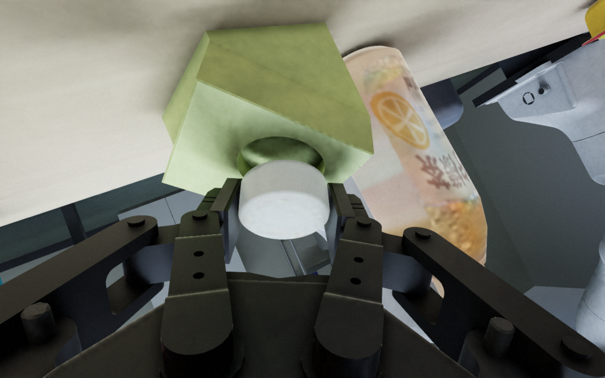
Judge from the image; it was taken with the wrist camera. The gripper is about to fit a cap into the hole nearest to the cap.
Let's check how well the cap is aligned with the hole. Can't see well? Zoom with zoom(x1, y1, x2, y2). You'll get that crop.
zoom(200, 60, 400, 260)
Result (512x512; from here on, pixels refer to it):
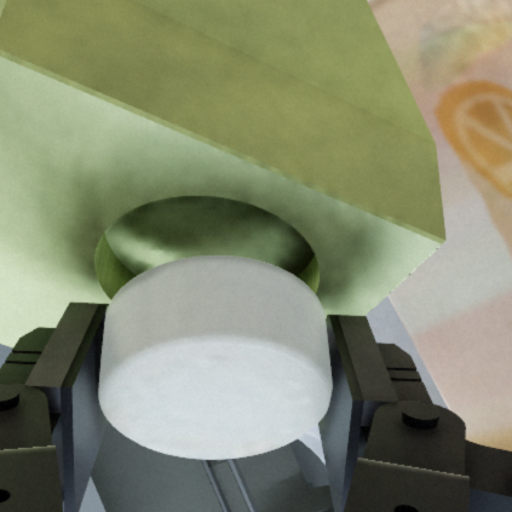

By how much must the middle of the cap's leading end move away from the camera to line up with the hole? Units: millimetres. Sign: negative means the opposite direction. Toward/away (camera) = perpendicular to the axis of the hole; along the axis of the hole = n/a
-3.5

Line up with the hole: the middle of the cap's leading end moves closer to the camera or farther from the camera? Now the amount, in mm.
Closer, 3.5 mm

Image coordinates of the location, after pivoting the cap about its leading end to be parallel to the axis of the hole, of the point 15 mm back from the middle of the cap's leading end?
[208, 398]

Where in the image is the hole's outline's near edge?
[214, 196]

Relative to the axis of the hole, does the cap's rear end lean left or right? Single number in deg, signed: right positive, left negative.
5

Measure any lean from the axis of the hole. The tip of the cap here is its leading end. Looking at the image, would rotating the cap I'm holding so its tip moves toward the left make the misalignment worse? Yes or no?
Yes

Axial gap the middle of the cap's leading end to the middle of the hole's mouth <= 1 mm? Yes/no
No

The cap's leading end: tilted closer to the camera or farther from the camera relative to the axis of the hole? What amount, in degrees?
Farther, 1 degree

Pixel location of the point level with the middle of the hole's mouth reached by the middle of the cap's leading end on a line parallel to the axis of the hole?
[218, 289]

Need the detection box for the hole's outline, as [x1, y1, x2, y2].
[94, 195, 319, 341]

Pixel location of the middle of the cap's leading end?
[215, 325]

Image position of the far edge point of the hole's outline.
[201, 340]

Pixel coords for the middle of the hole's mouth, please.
[206, 275]

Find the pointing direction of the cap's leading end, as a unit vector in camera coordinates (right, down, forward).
[-0.04, -0.80, 0.59]

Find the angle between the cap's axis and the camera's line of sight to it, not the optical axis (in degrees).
53 degrees
